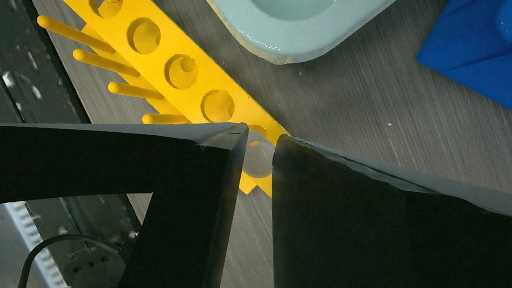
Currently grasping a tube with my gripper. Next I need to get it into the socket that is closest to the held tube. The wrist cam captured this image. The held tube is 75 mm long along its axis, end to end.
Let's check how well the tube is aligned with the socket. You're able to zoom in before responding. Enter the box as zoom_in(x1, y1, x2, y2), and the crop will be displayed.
zoom_in(200, 80, 300, 180)
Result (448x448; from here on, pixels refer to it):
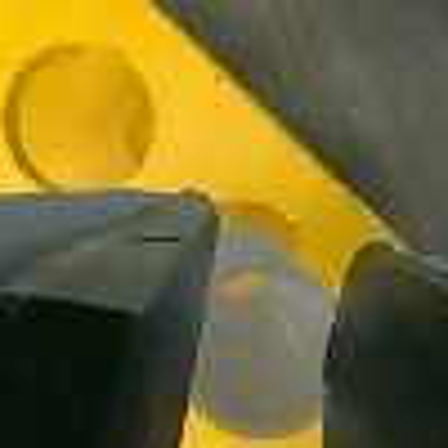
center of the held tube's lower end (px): [237, 264]
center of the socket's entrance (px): [240, 275]
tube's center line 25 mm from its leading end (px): [242, 281]
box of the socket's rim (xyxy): [165, 200, 315, 349]
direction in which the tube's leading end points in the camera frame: [-0.04, -0.10, 0.99]
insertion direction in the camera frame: [0.06, -0.12, 0.99]
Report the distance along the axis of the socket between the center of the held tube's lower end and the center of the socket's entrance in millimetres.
Can't tell exactly when looking along the axis: about 0 to 9 mm. A side view would settle it.
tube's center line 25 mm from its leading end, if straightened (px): [221, 286]
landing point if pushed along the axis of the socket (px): [238, 262]
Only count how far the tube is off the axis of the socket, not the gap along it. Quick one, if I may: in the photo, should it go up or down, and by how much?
Down, 1.9 mm
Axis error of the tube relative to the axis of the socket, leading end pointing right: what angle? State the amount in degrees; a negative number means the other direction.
-5
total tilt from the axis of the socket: 6°
